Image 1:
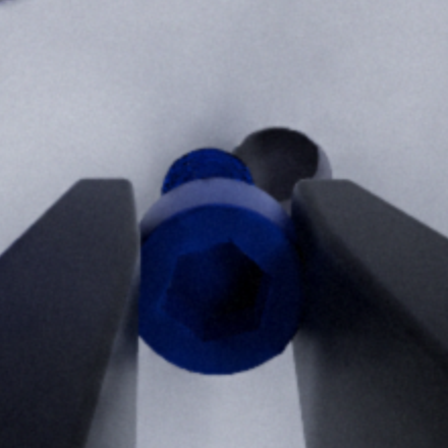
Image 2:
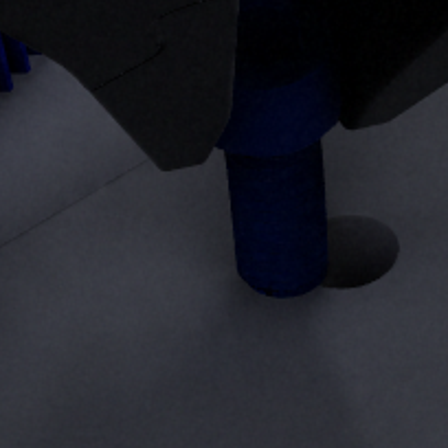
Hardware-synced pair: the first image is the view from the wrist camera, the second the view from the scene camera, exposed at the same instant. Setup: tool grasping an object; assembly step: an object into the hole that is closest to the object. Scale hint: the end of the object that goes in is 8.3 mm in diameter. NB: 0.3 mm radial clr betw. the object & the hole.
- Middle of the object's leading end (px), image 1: (208, 191)
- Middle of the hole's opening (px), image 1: (278, 179)
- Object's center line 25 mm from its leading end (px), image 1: (218, 280)
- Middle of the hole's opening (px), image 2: (346, 249)
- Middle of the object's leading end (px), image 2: (282, 265)
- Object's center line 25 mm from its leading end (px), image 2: (263, 63)
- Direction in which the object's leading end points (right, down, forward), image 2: [0.01, 0.65, 0.76]
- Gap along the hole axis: 1 mm
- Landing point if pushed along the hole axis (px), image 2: (284, 276)
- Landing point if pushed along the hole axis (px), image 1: (208, 188)
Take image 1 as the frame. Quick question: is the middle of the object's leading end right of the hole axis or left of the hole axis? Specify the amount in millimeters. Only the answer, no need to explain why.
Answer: Left, 6 mm
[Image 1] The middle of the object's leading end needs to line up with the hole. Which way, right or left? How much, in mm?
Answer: Right, 6 mm
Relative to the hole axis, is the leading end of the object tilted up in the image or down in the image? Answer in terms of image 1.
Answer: Up
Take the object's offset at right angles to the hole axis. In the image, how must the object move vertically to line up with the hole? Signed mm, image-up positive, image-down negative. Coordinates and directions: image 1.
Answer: +1 mm
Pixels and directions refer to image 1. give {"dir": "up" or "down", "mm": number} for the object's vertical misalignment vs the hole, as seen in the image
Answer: {"dir": "down", "mm": 1}
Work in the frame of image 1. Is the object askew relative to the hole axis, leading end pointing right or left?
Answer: Left
